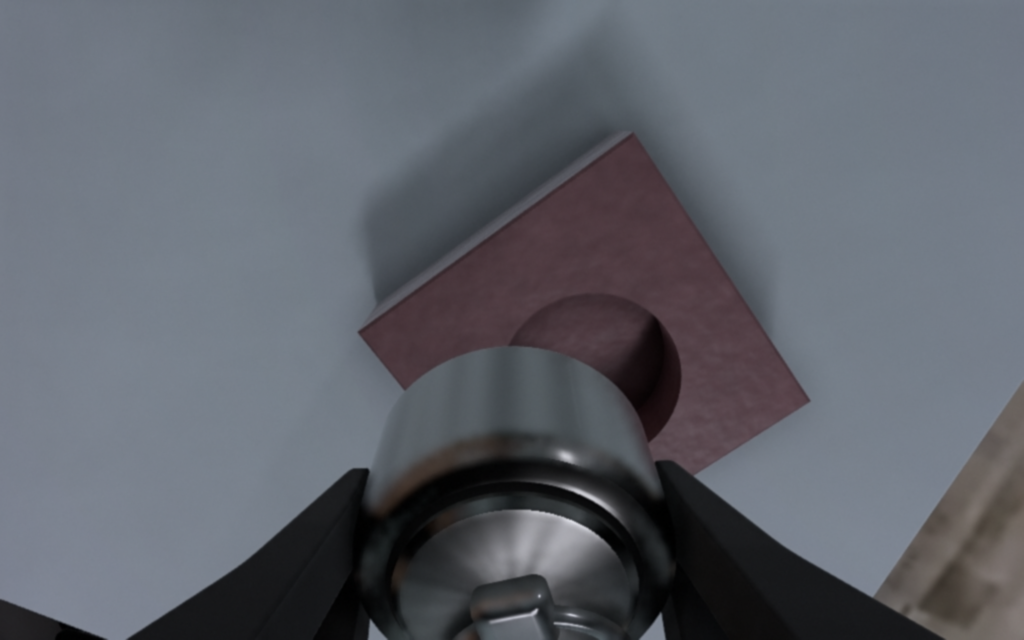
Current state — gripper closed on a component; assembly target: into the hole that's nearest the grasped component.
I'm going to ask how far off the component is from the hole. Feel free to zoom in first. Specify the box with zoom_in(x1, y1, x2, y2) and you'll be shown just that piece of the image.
zoom_in(260, 80, 820, 640)
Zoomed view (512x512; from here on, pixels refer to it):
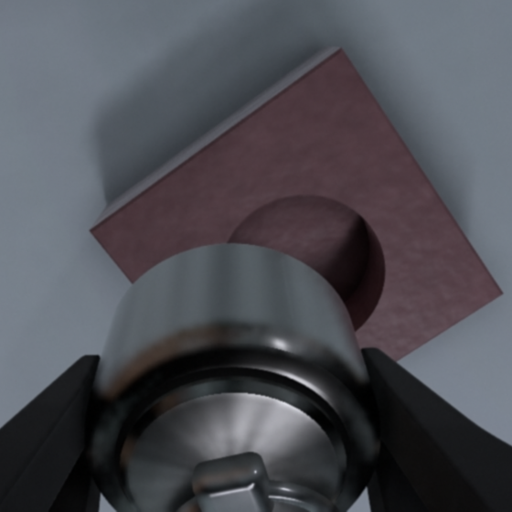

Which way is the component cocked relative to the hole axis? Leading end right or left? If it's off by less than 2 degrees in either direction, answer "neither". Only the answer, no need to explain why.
neither

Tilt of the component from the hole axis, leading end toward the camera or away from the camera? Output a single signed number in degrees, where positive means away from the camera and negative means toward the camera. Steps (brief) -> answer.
If it were straight, the component would be seen about 26° from end-on
It's seen about 36° from end-on
Its back end leans 36 - 26 = 10° away from the camera, so its leading end points toward the camera
So: -10

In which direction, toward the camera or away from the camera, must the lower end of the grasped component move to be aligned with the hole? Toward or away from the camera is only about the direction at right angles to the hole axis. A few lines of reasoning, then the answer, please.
Leading end at (230, 351), hole at (302, 275)
Gap along the axis ≈ 61.8 mm
Pushed straight in, it lands at (229, 248)
Its miss has a component of 39.2 px toward the camera
Scale that way ≈ 3.51 px/mm
Offset = 39.2 / 3.51 = 11.2 mm
So: Away
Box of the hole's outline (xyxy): [219, 195, 385, 351]
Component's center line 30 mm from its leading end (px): (233, 479)
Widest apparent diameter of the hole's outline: 166 px
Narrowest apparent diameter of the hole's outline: 155 px
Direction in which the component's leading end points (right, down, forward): [-0.01, -0.41, 0.91]
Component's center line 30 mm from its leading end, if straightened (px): (232, 449)
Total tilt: 10 degrees
